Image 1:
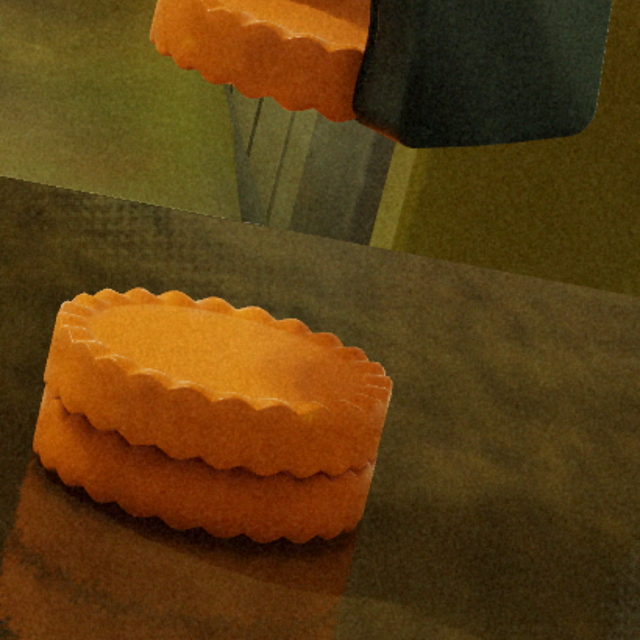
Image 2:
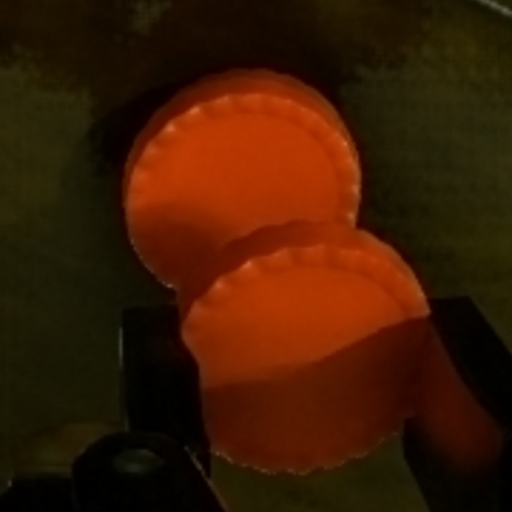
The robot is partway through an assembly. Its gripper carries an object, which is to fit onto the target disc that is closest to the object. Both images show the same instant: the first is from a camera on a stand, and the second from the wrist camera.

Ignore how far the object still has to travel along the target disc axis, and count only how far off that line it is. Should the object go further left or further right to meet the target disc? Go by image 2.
left
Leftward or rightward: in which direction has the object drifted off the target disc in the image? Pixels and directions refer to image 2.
Rightward
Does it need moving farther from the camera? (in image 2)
No.
